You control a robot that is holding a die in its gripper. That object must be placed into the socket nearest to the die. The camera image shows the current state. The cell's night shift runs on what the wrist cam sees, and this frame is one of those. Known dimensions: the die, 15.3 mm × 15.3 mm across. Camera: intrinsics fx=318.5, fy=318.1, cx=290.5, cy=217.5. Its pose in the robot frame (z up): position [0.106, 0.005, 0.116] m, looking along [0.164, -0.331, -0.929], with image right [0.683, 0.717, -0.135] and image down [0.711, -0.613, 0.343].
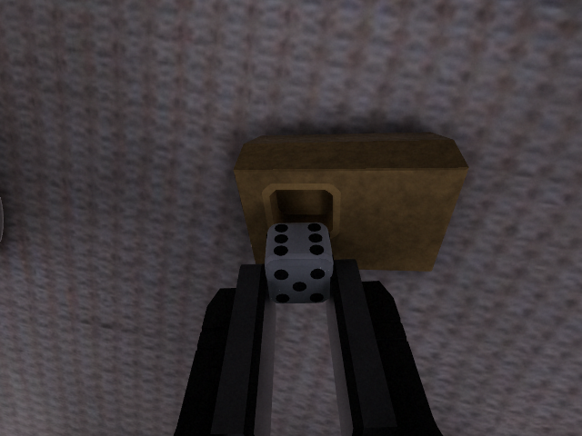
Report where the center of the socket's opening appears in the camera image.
[302, 213]
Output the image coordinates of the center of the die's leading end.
[297, 241]
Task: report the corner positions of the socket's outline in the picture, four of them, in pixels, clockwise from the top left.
[268, 189], [333, 189], [332, 235], [275, 234]
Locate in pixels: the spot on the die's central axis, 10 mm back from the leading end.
[298, 269]
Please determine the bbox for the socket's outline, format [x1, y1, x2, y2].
[268, 189, 333, 235]
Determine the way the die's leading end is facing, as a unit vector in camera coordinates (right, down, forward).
[-0.01, -0.60, 0.80]
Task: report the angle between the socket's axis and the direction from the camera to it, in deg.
42.3
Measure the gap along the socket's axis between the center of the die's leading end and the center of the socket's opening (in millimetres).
10.8
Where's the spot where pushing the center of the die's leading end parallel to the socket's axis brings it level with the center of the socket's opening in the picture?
[300, 213]
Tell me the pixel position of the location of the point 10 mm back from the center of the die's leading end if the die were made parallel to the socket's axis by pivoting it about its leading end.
[294, 272]
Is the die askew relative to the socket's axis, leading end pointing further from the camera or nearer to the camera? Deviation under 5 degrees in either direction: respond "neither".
Further
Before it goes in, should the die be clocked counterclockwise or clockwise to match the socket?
counterclockwise
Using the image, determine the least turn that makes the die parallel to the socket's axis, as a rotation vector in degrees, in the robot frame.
[8, 0, -3]
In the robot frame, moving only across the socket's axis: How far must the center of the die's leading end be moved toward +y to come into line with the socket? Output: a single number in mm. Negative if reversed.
0.3
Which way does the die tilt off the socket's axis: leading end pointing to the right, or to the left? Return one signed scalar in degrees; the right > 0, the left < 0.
-5.5
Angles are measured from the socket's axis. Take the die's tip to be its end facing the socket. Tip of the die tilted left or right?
Left
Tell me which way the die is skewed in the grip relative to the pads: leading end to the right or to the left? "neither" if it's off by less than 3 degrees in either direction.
neither
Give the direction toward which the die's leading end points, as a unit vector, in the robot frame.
[-0.30, 0.10, -0.95]
